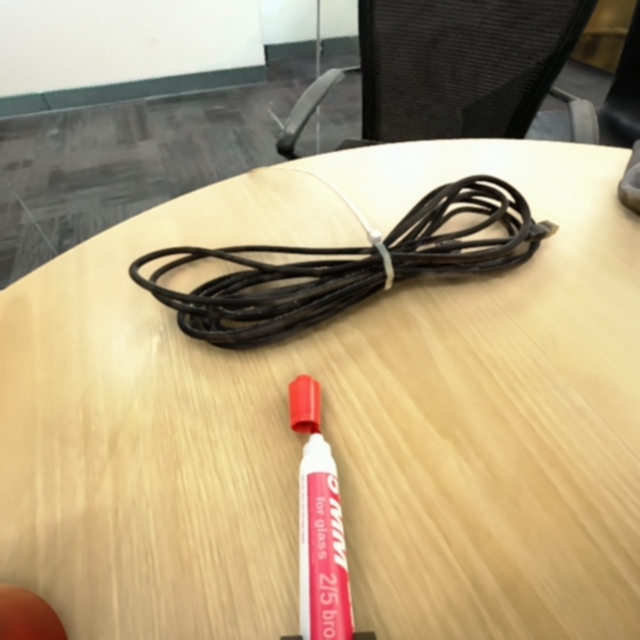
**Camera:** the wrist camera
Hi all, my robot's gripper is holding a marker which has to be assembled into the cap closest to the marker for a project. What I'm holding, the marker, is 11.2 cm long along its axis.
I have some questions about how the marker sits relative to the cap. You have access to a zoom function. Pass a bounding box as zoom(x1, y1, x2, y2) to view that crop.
zoom(270, 400, 380, 510)
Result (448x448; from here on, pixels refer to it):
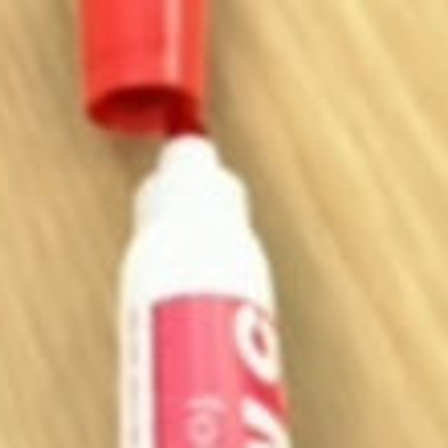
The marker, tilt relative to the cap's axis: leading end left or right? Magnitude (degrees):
0°
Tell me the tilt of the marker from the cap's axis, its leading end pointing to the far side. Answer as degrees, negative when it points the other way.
16
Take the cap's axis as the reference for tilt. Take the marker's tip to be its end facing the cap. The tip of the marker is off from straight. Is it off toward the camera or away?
away
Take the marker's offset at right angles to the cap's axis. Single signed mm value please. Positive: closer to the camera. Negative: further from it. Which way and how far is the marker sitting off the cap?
3.2
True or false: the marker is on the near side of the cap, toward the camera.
True
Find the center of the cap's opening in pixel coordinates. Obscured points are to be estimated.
(142, 109)
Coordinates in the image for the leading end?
(180, 110)
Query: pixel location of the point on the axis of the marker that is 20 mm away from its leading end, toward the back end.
(187, 250)
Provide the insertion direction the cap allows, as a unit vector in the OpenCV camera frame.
[-0.05, -0.75, 0.66]
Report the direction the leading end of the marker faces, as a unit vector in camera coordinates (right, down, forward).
[-0.05, -0.54, 0.84]
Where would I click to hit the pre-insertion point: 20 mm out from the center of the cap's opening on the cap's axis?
(145, 270)
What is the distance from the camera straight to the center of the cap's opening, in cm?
20.1 cm
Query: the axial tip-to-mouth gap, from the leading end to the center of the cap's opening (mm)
1.9
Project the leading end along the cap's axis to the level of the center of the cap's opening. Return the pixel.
(179, 96)
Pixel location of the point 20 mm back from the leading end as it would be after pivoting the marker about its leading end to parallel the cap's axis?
(186, 274)
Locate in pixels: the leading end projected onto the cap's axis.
(142, 123)
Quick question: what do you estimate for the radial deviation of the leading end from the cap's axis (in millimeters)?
5.7
